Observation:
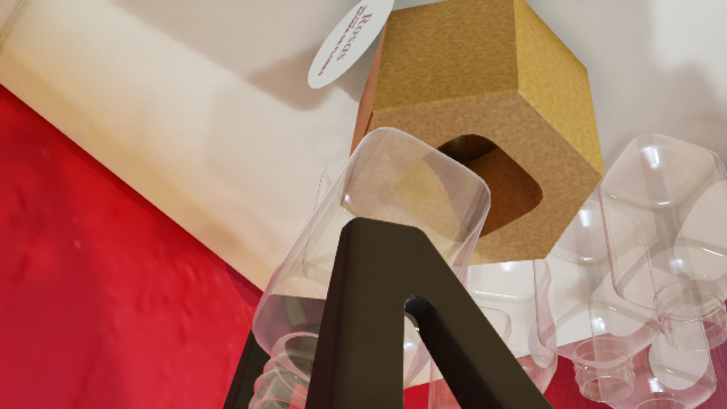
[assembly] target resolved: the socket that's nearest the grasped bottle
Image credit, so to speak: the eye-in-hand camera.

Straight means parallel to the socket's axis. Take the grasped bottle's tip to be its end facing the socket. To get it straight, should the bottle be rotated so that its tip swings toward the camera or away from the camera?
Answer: Toward the camera
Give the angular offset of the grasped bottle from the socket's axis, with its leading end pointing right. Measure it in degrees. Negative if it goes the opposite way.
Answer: 14
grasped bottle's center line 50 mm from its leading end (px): (315, 379)
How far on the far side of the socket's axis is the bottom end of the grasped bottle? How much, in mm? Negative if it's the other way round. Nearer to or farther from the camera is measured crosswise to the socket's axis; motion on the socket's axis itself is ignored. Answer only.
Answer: -17.9
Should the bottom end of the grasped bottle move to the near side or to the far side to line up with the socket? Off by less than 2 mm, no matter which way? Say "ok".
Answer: far side
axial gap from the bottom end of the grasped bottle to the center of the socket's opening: 19.1 mm
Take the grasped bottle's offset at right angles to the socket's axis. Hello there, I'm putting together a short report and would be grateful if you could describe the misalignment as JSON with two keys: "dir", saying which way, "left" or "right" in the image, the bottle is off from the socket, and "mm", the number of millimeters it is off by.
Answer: {"dir": "left", "mm": 11.7}
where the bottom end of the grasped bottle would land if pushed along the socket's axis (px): (418, 133)
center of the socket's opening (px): (465, 192)
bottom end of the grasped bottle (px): (413, 192)
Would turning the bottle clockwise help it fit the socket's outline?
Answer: Yes.
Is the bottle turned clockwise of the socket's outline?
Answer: No.
